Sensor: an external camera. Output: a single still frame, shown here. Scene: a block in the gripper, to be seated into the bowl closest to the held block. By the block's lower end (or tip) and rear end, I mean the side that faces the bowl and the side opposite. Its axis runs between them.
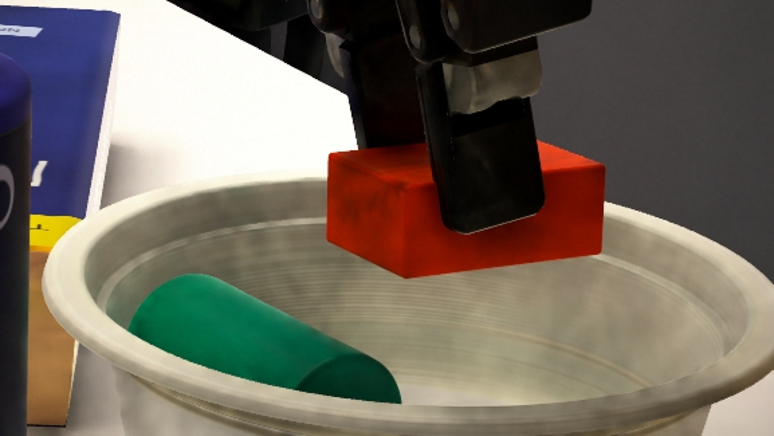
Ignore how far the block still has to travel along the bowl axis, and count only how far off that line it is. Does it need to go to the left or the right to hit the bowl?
left
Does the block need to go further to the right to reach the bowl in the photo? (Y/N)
N
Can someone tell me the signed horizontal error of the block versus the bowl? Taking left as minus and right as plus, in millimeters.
+9.3 mm
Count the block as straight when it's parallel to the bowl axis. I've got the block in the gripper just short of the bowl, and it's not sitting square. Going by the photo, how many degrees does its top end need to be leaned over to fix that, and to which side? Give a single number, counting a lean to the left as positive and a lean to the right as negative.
-2.1°
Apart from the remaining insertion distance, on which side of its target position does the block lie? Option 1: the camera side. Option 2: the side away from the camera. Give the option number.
2
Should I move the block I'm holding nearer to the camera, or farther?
I should move it nearer.
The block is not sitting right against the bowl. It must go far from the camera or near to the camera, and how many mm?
Near to the camera, by 12.1 mm.
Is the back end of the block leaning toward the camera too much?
No
